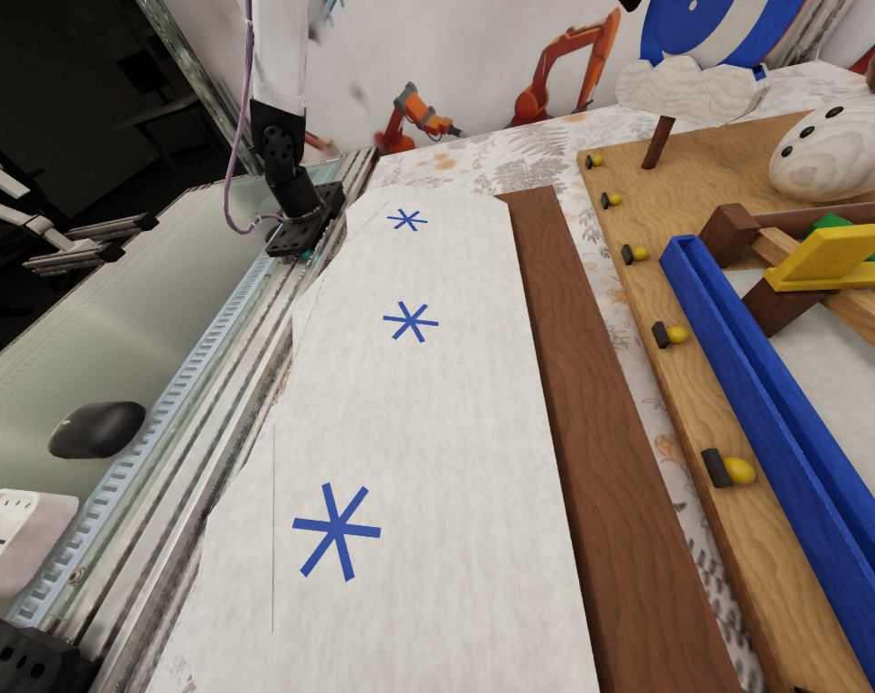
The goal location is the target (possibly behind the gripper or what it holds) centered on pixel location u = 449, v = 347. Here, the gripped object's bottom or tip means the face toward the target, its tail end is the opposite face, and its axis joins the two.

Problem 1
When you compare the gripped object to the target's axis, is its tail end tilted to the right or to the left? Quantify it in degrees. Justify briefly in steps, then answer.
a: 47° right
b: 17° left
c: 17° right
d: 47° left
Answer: Bottom at (412, 326)
10 mm back along its center line: (413, 315)
If it were straight, that would be at (407, 315)
The difference has a component of 5.5 px to the right
At about 1.91 px/mm, that's 5.5 / 1.91 = 2.9 mm
Its tail end leans asin(2.9 / 10) = 17° that way, so its bottom points to the left
Final answer: c
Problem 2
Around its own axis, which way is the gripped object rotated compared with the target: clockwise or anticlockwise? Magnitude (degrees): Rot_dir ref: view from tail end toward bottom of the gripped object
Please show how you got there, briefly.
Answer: Across its bottom, its midline runs from (295, 313) to (528, 340)
Matched to the target, that would run from (295, 312) to (528, 341)
So it's rolled about 0°
Final answer: 0°
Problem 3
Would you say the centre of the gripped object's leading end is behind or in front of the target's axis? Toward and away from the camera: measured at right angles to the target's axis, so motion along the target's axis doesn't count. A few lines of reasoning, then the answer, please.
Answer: Bottom at (412, 326), target at (449, 347)
Gap along the axis ≈ 22.7 mm
Pushed straight on, it lands at (420, 349)
Its miss has a component of 5.5 px away from the viewer
Scale that way ≈ 1.33 px/mm
Offset = 5.5 / 1.33 = 4.1 mm
Final answer: behind
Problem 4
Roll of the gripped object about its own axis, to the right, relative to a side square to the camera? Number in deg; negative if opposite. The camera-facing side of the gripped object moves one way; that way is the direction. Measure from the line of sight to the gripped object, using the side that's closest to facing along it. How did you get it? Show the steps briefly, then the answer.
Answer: Across its bottom, its midline runs from (295, 313) to (528, 340)
Square to the camera, that would run from (294, 314) to (528, 339)
So it's rolled about 1° to the left
Final answer: -1
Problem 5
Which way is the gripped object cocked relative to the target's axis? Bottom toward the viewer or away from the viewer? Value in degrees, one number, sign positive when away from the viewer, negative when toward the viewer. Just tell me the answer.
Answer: 5
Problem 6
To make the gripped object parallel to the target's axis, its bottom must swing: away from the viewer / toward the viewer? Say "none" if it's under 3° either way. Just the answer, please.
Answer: toward
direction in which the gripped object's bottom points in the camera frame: [-0.07, 0.56, 0.82]
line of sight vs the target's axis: 35°
